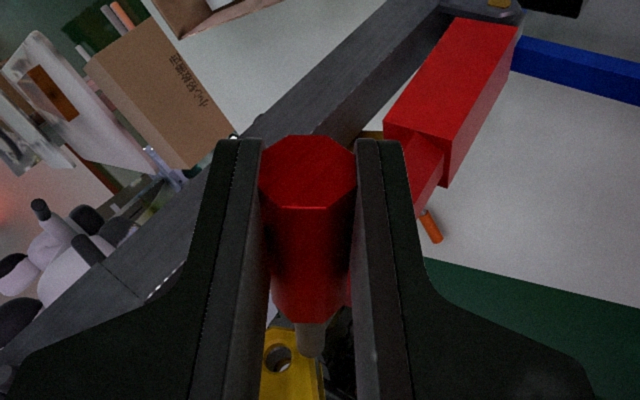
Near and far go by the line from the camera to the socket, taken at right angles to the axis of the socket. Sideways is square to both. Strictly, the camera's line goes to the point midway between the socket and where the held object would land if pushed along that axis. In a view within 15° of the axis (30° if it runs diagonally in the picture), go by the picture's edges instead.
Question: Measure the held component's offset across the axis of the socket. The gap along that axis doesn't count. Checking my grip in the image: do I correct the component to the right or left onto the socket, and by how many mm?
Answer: Left, 7.2 mm
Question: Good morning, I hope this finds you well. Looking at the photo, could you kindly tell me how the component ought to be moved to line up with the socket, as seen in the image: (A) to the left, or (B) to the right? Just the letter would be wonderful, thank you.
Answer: A
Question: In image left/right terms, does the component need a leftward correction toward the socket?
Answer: Yes
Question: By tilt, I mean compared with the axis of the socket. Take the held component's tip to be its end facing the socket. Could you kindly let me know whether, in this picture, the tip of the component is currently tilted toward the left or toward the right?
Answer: The tip is tilted toward the left.
